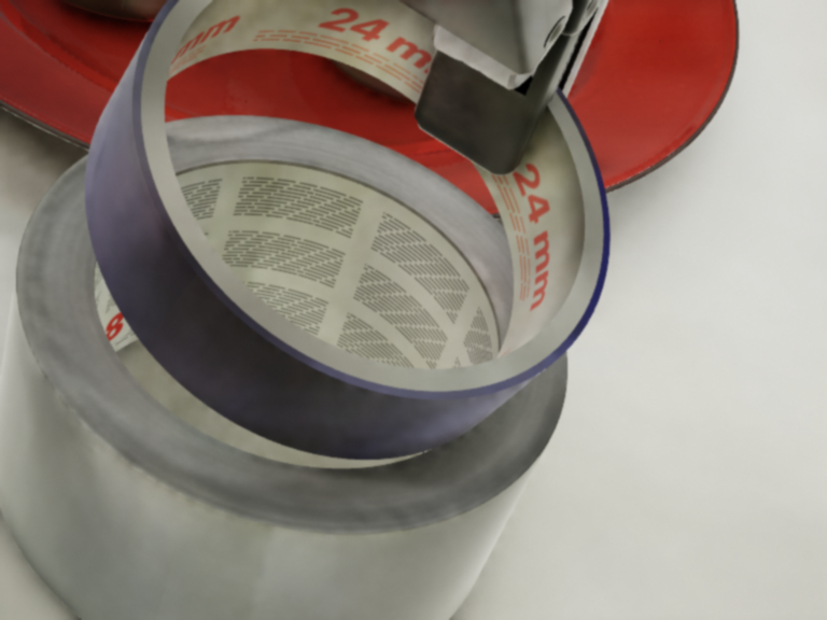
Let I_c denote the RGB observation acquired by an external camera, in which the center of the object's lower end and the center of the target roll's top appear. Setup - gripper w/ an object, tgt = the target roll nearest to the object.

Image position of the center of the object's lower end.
(325, 230)
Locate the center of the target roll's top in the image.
(304, 301)
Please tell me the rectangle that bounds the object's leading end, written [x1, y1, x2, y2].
[84, 25, 536, 458]
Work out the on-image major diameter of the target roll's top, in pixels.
566
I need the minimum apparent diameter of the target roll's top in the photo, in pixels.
395
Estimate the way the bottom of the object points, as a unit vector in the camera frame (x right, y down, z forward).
[-0.45, 0.44, 0.78]
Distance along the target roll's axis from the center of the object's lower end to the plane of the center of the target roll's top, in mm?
17.2 mm
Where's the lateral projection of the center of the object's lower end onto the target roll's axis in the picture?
(326, 234)
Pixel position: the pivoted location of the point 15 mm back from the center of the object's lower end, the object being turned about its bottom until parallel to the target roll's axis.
(346, 167)
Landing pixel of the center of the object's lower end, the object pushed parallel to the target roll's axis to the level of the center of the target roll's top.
(302, 297)
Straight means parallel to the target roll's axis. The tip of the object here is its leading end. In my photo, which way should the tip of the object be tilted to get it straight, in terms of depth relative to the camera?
Toward the camera
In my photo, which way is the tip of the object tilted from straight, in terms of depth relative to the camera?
Away from the camera
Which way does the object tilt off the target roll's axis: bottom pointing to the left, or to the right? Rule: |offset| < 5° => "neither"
left
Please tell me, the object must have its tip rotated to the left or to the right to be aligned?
To the right.
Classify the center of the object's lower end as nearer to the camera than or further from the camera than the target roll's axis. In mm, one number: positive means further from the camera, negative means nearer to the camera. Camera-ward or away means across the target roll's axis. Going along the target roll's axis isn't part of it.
0.9
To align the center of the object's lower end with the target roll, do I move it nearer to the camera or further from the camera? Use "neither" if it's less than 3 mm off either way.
neither
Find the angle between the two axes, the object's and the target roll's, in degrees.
17
